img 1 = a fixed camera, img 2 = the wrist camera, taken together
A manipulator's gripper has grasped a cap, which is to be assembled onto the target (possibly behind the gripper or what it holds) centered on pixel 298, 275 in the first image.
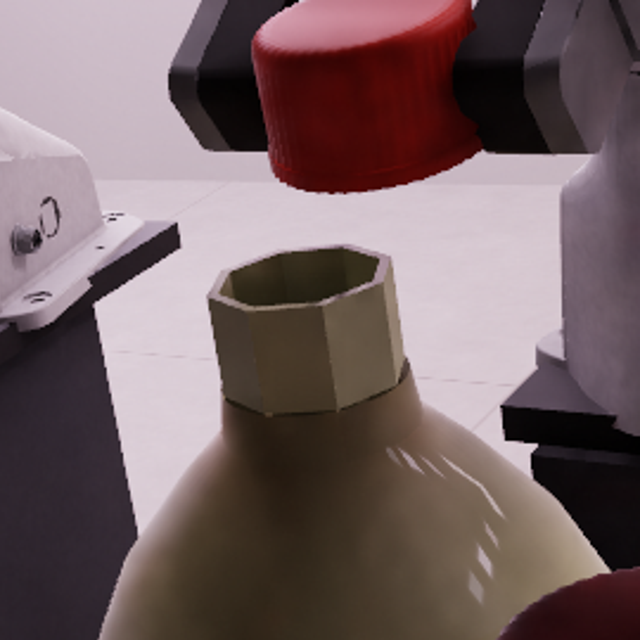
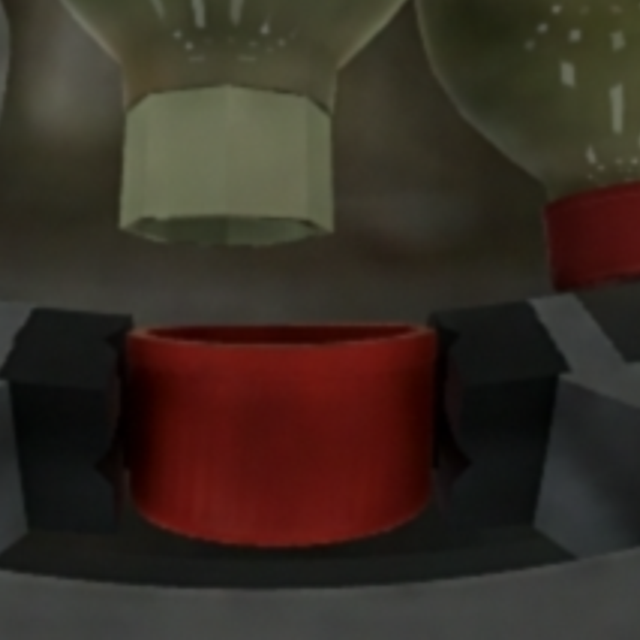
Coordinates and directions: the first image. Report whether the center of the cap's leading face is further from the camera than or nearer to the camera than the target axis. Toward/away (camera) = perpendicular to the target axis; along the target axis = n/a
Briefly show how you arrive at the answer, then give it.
The first image: leading end at (383, 144), target at (298, 275)
The second image: leading end at (281, 333), target at (224, 232)
Let g be the gap along the axis, d the offset away from the first image's camera, and s the offset to the right in the first image
s ≈ 13.7 mm
In the first image it looks 15.8 mm out along the axis: 0.94 g + 0.33 d - 0.01 s = 15.8
In the second image it looks 5.8 mm across the axis (right is positive): -0.55 d + 0.83 s = 5.8
Solving: g = 13.4 mm, d = 10.1 mm
So: further
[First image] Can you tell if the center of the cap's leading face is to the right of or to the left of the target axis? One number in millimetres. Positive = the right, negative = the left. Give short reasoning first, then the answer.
Leading end at (383, 144), target at (298, 275)
Gap along the axis ≈ 13.4 mm
Pushed straight on, it lands at (395, 237)
Its miss has a component of 101.9 px to the right
Scale that way ≈ 7.43 px/mm
Offset = 101.9 / 7.43 = 13.7 mm
So: 13.7
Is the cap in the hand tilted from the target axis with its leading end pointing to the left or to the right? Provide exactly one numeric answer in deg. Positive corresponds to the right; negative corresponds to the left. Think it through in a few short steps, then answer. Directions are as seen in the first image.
Leading end at (383, 144)
10 mm back along its center line: (369, 76)
If it were straight, that would be at (374, 73)
The difference has a component of 4.7 px to the left
At about 7.62 px/mm, that's 4.7 / 7.62 = 0.6 mm
Its back end leans asin(0.6 / 10) = 3° that way, so its leading end points to the right
So: 3
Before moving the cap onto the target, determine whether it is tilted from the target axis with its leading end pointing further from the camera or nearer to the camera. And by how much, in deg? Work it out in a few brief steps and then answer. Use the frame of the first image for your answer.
Leading end at (383, 144)
10 mm back along its center line: (369, 76)
If it were straight, that would be at (374, 73)
The difference has a component of 1.9 px nearer to the camera
At about 1.73 px/mm, that's 1.9 / 1.73 = 1.1 mm
Its back end leans asin(1.1 / 10) = 6° that way, so its leading end points further from the camera
So: further, 6°
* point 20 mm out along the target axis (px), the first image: (276, 133)
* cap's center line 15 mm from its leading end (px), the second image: (280, 473)
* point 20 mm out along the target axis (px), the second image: (221, 394)
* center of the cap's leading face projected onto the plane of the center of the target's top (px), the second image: (281, 208)
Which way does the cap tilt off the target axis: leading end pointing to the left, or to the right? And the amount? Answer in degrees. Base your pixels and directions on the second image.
0°
